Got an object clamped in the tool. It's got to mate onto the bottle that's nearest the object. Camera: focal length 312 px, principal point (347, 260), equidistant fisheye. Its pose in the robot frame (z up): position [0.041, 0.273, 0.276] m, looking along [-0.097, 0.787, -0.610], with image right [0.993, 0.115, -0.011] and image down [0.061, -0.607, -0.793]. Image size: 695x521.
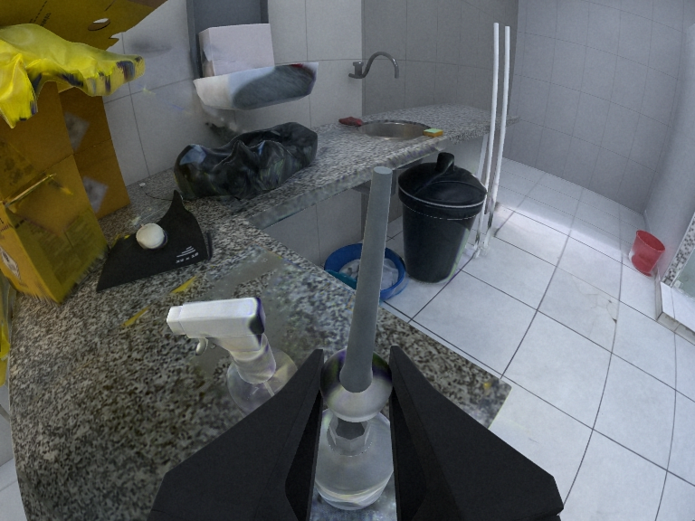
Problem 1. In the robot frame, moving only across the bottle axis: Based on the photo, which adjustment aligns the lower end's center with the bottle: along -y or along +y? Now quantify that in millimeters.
0 mm
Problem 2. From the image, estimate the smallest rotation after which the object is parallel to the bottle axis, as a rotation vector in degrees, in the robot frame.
[-17, -1, 0]
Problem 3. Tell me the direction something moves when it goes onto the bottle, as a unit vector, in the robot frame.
[0.00, 0.00, -1.00]
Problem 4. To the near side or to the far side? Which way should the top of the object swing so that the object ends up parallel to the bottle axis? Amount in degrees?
17° to the far side
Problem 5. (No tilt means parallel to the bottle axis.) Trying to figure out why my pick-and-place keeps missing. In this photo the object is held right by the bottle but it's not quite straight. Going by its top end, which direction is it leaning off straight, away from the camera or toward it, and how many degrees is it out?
Toward the camera, 17°
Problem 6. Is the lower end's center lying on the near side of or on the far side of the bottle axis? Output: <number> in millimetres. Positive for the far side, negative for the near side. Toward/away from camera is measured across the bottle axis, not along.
0
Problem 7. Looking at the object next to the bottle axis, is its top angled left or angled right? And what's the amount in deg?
0°
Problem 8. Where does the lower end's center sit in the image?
(355, 391)
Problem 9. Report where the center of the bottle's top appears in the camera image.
(349, 423)
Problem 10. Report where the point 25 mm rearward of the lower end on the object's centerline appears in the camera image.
(356, 376)
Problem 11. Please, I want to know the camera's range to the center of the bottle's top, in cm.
15.7 cm
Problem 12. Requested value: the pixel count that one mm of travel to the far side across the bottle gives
1.8
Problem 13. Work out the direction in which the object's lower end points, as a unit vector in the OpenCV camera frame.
[0.02, 0.58, 0.82]
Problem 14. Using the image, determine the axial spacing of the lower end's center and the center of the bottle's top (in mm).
35
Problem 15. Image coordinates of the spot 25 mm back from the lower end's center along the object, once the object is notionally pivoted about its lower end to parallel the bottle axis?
(356, 355)
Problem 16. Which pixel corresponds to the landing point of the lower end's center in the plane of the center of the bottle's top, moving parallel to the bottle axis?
(355, 424)
